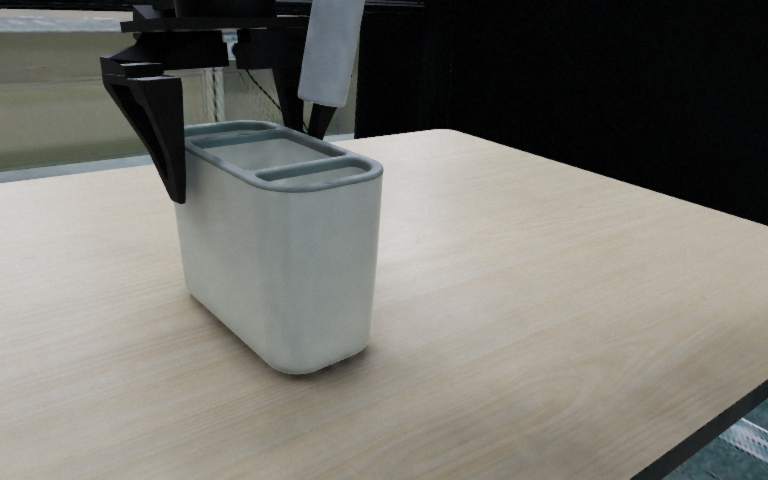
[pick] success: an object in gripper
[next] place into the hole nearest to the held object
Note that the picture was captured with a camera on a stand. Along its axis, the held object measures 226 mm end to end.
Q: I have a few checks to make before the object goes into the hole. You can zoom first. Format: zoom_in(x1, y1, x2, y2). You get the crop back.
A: zoom_in(210, 0, 490, 280)
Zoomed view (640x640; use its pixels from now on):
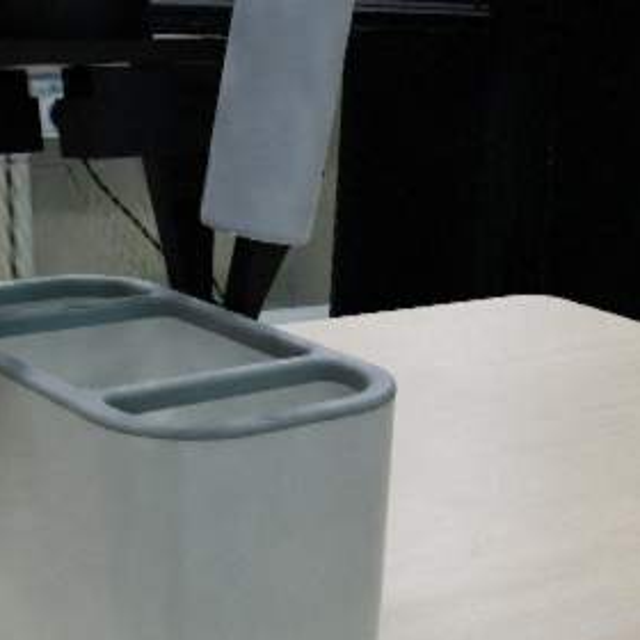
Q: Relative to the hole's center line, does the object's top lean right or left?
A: right
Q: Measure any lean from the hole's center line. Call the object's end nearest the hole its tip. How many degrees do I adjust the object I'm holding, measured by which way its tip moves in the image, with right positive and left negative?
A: 10°
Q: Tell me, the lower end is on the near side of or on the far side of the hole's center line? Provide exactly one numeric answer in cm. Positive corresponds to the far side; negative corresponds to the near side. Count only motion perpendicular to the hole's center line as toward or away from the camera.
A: -0.01
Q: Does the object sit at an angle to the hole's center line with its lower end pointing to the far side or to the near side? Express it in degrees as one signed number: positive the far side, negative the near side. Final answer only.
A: -4
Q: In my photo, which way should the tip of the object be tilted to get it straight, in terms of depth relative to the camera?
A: Away from the camera
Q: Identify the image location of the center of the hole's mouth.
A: (254, 390)
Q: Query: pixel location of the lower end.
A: (254, 234)
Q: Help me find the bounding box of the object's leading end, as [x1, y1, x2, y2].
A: [199, 221, 307, 246]
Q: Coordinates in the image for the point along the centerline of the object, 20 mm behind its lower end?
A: (270, 141)
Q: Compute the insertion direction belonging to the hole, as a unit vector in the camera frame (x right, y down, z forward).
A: [-0.05, 0.92, 0.39]
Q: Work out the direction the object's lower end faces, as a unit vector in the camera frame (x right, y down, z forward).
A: [-0.21, 0.93, 0.30]
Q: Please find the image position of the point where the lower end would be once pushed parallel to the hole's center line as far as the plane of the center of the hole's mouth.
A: (252, 390)
